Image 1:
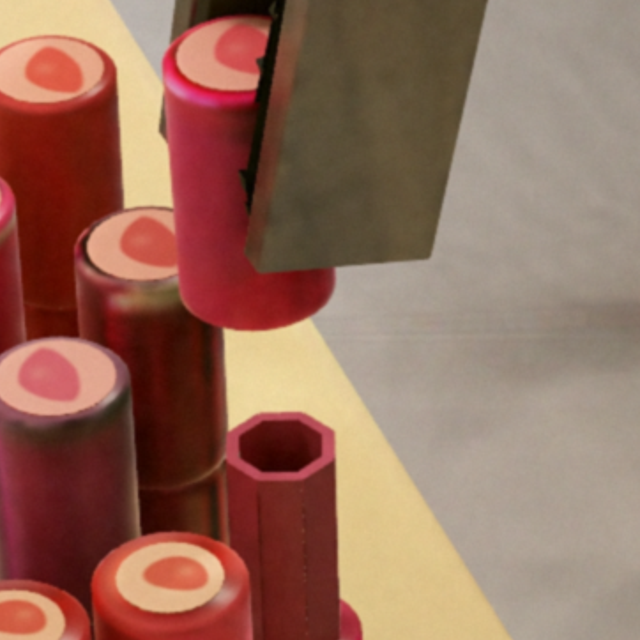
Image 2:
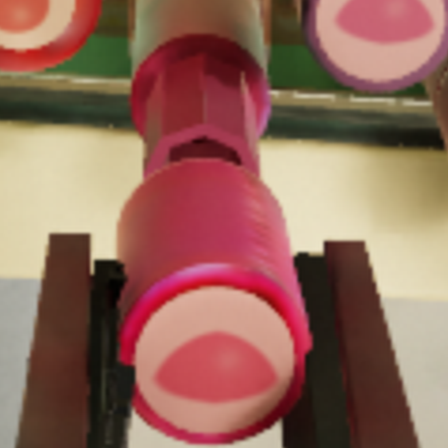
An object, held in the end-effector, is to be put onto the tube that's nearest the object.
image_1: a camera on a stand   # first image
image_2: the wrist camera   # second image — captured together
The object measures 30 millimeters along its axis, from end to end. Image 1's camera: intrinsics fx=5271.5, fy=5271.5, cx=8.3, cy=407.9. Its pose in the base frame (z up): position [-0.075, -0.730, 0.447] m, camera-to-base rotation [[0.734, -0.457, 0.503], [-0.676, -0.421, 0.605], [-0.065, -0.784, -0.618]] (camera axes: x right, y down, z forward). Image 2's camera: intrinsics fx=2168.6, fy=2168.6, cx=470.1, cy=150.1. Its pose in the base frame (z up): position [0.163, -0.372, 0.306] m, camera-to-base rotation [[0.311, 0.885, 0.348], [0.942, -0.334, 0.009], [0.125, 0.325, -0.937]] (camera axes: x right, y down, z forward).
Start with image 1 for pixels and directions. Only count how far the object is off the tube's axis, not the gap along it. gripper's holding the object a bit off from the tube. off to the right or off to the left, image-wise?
to the left
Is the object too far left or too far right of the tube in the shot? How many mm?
Left, 1.7 mm
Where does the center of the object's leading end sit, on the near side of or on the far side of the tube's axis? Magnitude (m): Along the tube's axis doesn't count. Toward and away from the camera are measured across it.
0.0011 m to the near side
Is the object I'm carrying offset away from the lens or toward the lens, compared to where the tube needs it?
It's offset toward the lens.
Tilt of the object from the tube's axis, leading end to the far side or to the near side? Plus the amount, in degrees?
1° to the near side
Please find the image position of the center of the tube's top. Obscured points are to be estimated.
(280,445)
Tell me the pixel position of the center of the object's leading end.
(257,287)
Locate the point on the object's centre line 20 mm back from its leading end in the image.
(247,134)
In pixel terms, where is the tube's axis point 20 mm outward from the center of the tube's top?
(274,301)
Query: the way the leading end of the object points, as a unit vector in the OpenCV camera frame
[0.08, 0.80, 0.60]
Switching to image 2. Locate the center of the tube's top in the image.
(203,178)
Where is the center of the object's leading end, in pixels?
(201,237)
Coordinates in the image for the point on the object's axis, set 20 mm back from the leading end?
(209,315)
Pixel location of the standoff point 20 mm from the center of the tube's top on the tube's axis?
(205,245)
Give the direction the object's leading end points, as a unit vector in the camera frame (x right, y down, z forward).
[-0.15, -0.32, 0.94]
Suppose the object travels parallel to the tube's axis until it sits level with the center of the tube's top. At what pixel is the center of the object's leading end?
(199,161)
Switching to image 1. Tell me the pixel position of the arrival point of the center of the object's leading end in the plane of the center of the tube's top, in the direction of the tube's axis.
(264,452)
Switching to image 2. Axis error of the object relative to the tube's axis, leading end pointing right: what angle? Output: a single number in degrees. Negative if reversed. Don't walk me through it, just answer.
-2
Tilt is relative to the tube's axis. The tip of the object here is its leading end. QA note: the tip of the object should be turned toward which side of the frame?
Right
